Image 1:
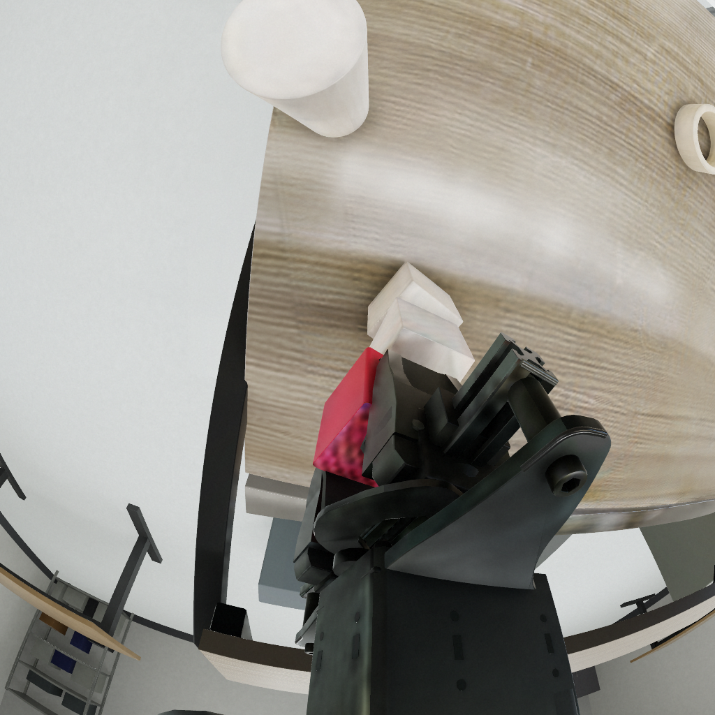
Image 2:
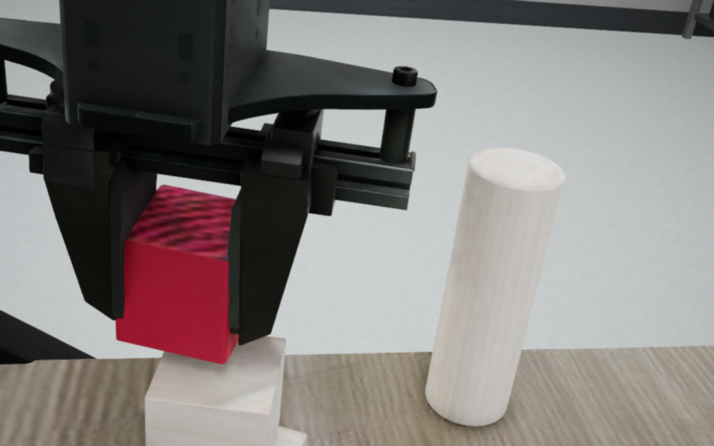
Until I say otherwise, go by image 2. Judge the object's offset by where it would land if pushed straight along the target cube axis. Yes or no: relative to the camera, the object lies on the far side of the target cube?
Yes

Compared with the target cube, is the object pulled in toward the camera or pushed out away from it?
Pushed out

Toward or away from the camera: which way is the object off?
Away from the camera

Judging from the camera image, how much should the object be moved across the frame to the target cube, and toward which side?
7.3 mm toward the right

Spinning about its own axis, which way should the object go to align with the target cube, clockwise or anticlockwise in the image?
It should go anticlockwise.
